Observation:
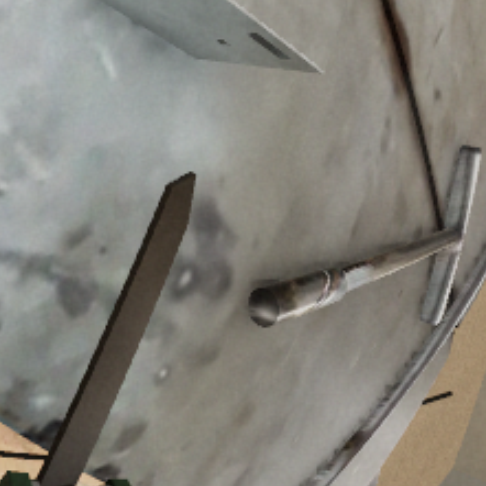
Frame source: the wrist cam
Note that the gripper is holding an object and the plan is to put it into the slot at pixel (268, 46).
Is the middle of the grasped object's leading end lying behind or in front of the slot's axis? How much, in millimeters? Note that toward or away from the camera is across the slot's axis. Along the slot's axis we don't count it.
8 mm behind
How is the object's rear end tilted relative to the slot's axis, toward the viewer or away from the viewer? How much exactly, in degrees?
1° away
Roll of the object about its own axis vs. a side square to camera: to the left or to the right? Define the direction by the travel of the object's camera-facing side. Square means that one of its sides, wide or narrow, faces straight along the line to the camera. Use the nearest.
Left
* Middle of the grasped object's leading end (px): (191, 171)
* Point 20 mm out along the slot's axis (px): (234, 145)
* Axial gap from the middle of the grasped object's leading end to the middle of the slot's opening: 27 mm
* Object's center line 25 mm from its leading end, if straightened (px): (145, 288)
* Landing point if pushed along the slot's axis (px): (236, 46)
